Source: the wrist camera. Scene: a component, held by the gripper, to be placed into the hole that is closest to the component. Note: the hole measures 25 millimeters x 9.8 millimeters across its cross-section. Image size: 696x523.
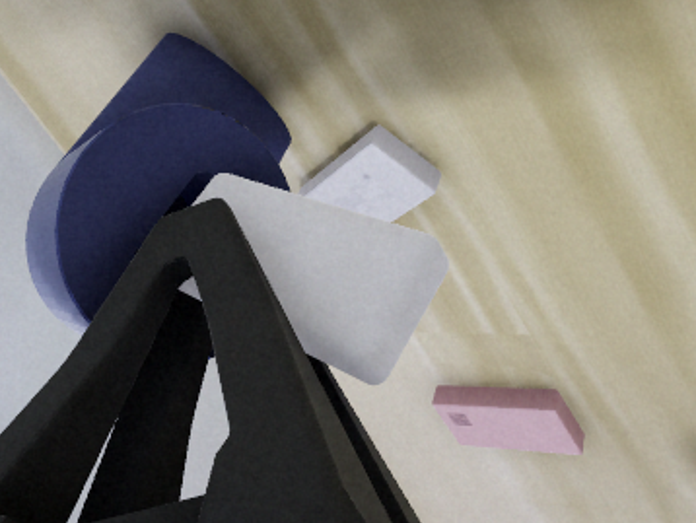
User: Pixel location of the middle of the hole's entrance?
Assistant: [183, 227]
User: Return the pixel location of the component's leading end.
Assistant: [191, 224]
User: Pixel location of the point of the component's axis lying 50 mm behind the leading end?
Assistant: [399, 306]
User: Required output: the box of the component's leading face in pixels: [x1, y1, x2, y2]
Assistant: [143, 167, 235, 285]
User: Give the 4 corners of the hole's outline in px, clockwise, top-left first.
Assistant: [202, 165], [236, 195], [164, 293], [127, 261]
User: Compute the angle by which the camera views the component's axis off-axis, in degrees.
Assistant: 42°
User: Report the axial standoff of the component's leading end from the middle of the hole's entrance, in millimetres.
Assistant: 6.3 mm
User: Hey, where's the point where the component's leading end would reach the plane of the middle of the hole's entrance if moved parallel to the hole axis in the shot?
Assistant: [181, 226]
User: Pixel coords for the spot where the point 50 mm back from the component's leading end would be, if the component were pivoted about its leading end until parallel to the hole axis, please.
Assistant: [301, 206]
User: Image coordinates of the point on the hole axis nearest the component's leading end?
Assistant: [193, 226]
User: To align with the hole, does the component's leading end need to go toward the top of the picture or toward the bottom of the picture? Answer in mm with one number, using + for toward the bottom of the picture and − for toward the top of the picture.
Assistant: 0.3
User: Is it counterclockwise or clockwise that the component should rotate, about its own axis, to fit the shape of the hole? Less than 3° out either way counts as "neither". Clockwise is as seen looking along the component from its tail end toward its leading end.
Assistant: neither
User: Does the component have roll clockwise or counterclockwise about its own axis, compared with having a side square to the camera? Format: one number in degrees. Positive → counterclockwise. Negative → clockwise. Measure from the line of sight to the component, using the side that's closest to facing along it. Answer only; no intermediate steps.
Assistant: -23
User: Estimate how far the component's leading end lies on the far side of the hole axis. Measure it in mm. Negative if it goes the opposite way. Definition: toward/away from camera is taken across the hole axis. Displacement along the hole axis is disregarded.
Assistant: -0.3
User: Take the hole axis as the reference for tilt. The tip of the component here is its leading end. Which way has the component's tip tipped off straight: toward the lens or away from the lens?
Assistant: Toward the lens, by 20°.
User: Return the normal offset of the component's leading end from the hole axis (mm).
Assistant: 0.4 mm
